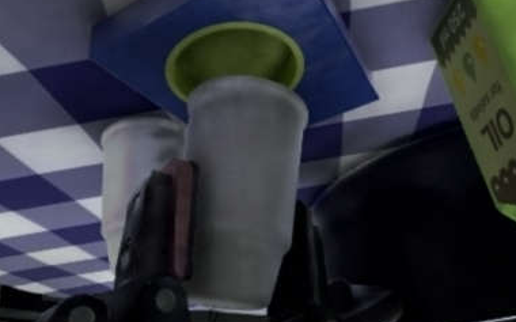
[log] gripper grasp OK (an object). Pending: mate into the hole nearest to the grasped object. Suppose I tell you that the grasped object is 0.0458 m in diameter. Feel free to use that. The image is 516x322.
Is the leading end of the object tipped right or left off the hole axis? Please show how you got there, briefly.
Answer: Leading end at [248, 111]
50 mm back along its center line: [231, 240]
If it were straight, that would be at [262, 238]
The difference has a component of 31.8 px left
At about 3.08 px/mm, that's 31.8 / 3.08 = 10.3 mm
Its back end leans asin(10.3 / 50) = 12° that way, so its leading end points right
Answer: right
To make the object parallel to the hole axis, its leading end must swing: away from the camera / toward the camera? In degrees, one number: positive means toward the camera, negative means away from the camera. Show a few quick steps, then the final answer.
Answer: If it were straight, the object would be seen about 55° from end-on
It's seen about 58° from end-on
Its back end leans 58 - 55 = 3° away from the camera, so its leading end points toward the camera
Answer: -3
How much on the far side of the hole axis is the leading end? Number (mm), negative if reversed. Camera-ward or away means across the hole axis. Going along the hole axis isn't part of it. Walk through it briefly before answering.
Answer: Leading end at [248, 111], hole at [236, 73]
Gap along the axis ≈ 14.2 mm
Pushed straight in, it lands at [244, 82]
Its miss has a component of 9.1 px away from the camera
Scale that way ≈ 1.63 px/mm
Offset = 9.1 / 1.63 = 5.6 mm
Answer: 5.6
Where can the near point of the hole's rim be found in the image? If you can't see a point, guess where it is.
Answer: [230, 28]
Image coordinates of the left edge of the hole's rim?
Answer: [173, 80]
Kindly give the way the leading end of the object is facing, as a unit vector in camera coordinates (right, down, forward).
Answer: [0.09, -0.88, 0.46]
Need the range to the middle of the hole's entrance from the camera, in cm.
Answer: 16.8 cm
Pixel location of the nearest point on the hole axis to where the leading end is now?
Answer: [239, 103]
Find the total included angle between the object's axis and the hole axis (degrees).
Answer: 12
